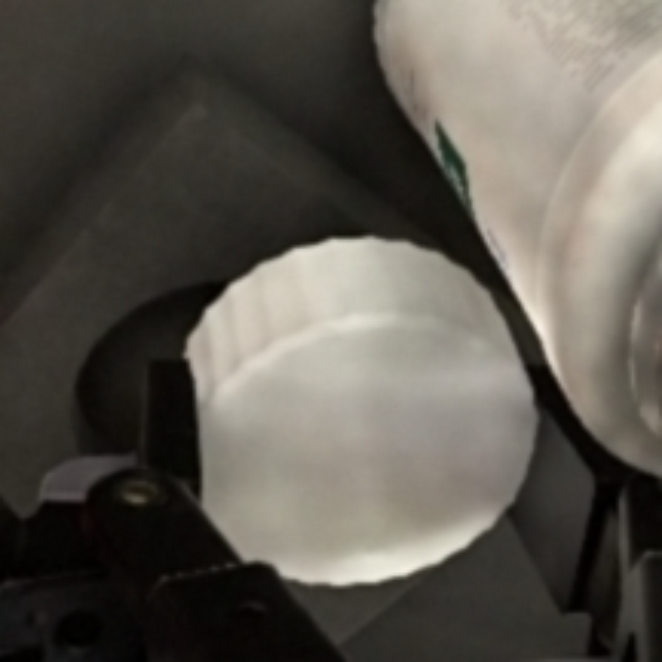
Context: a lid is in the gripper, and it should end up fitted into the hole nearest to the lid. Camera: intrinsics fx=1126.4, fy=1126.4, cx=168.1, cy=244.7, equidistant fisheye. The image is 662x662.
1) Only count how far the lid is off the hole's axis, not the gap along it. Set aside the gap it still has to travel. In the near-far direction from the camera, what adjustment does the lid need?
Move it farther from the camera.
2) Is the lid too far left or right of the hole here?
right
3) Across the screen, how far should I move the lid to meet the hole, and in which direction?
19.4 mm to the left
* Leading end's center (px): (346, 383)
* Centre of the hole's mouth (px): (227, 414)
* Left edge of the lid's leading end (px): (180, 415)
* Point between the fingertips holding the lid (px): (345, 412)
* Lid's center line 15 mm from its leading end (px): (362, 447)
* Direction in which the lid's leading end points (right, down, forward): [-0.02, -0.50, 0.86]
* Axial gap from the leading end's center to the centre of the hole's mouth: 12.8 mm
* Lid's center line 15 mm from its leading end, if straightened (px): (363, 445)
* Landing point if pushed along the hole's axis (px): (332, 336)
